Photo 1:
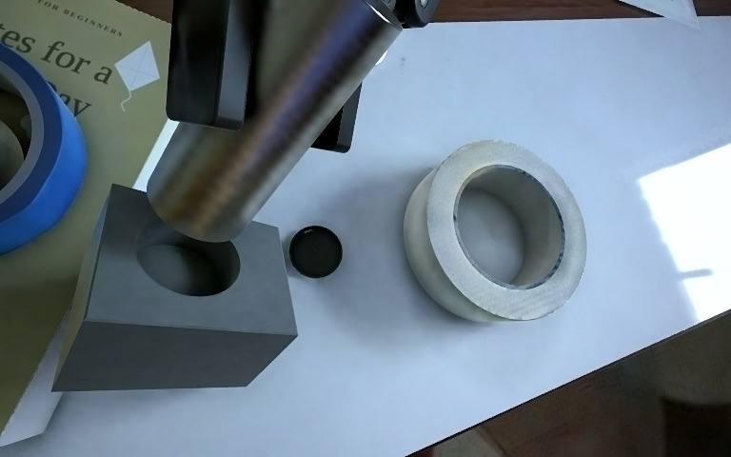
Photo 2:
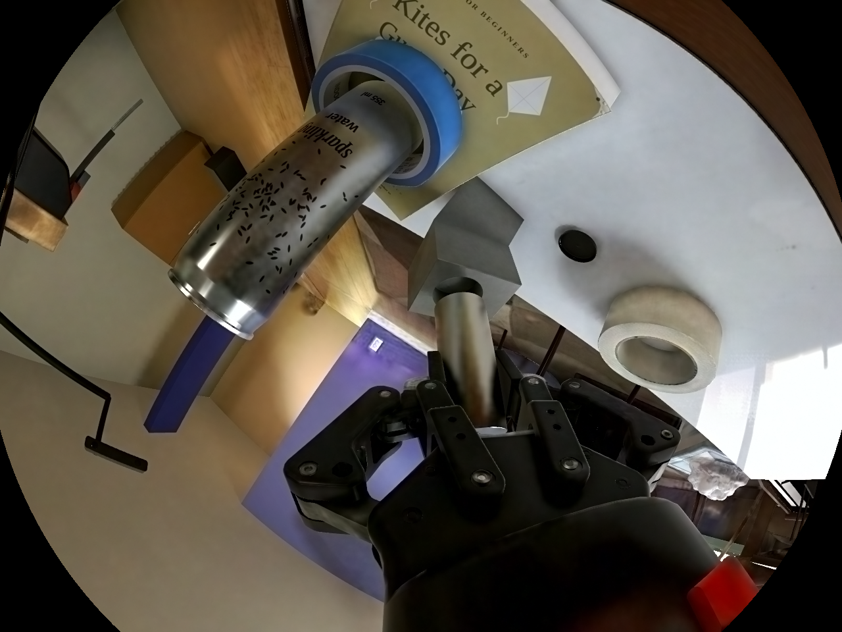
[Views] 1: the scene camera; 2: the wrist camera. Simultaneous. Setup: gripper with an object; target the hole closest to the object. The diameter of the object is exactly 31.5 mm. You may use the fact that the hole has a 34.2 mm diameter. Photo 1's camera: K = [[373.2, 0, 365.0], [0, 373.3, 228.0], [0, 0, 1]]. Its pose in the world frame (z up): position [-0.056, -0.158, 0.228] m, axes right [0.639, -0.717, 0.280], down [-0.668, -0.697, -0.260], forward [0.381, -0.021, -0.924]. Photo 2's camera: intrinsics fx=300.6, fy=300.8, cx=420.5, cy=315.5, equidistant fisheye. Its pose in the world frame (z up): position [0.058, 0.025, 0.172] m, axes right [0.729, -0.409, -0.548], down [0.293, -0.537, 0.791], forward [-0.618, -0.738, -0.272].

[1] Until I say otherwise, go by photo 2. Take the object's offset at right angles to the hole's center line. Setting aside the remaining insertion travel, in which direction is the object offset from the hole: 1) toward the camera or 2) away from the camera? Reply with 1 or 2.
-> 1
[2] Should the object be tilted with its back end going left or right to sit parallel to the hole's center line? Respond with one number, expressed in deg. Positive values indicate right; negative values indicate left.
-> -1
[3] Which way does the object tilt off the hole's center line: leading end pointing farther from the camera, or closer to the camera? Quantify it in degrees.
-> closer, 3°
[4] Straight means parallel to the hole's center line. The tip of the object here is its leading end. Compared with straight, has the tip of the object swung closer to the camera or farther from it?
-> closer
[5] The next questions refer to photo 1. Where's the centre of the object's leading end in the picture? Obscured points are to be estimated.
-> (201, 202)
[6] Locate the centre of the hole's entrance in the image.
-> (191, 253)
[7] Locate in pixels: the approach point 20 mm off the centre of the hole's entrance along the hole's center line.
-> (215, 214)
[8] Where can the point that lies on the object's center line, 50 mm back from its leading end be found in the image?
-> (284, 77)
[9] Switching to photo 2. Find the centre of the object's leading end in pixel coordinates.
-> (459, 308)
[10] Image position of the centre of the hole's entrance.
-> (457, 295)
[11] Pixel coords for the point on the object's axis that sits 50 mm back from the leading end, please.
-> (470, 384)
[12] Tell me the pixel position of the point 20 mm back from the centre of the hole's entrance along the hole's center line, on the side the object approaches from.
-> (460, 318)
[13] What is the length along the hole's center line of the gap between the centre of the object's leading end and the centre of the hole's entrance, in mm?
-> 17.8 mm
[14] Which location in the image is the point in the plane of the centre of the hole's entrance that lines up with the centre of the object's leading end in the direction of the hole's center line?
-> (457, 287)
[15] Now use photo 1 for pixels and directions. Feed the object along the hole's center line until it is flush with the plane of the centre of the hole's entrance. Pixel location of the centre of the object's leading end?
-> (180, 237)
